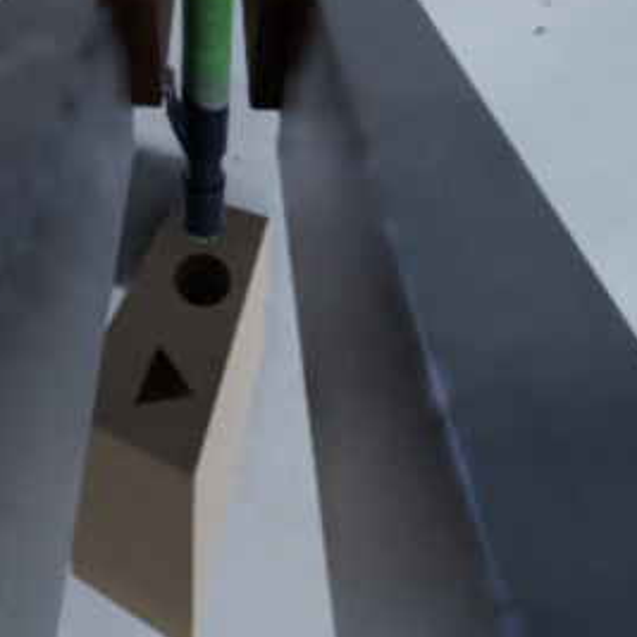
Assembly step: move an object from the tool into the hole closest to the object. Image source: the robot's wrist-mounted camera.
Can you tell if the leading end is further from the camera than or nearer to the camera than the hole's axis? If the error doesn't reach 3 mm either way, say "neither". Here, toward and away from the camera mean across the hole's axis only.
Nearer
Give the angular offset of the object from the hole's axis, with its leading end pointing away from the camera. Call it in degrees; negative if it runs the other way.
+6
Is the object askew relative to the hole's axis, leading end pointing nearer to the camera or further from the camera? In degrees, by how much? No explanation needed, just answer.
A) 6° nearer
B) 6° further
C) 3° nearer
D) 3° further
B
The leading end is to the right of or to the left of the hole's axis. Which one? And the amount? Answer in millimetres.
0.2 mm left
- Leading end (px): (202, 222)
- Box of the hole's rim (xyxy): [174, 253, 231, 306]
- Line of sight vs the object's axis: 41°
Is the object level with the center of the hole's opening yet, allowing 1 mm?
No
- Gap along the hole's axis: 20.9 mm
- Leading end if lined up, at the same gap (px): (203, 201)
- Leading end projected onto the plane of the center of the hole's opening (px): (201, 301)
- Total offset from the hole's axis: 5.7 mm
